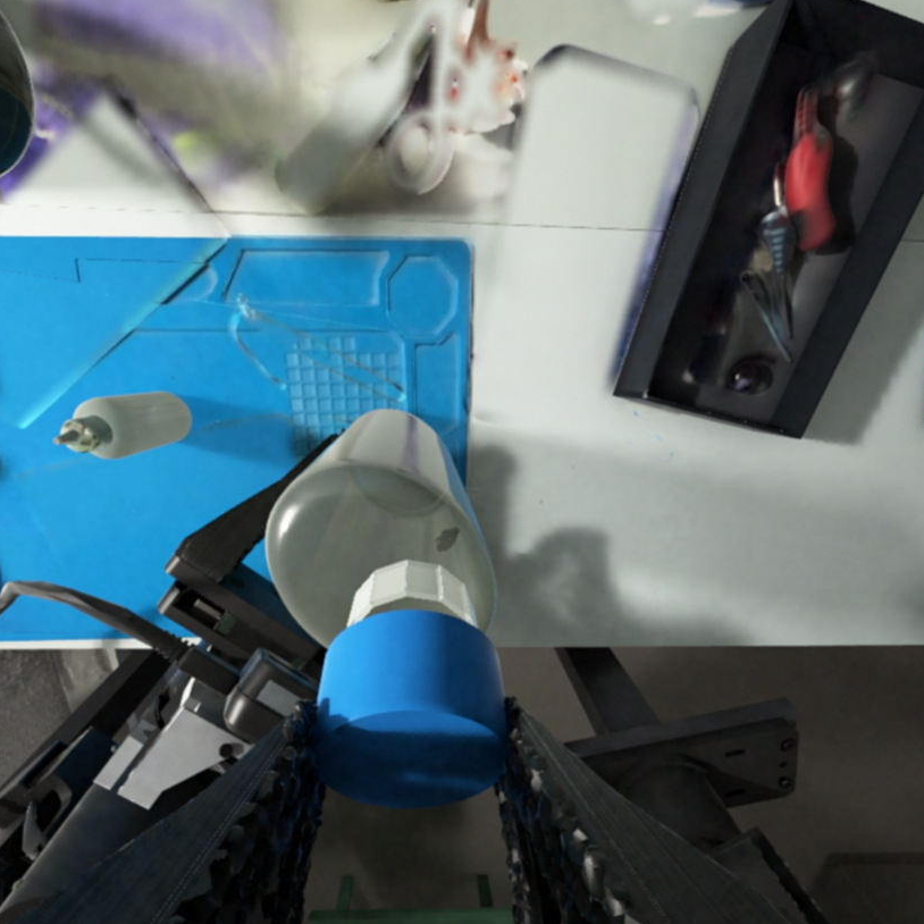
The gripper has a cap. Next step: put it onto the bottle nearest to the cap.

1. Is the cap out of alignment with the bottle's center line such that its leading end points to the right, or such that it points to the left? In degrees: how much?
0 degrees
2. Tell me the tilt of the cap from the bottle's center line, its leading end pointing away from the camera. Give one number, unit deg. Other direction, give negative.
-17
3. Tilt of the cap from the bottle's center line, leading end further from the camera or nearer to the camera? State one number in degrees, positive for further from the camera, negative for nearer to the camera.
-17
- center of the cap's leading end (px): [412, 670]
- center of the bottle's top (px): [412, 653]
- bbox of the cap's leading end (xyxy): [324, 609, 499, 718]
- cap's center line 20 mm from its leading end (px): [411, 757]
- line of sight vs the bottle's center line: 34 degrees
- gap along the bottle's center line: 7 mm
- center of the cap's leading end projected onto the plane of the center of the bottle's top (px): [412, 653]
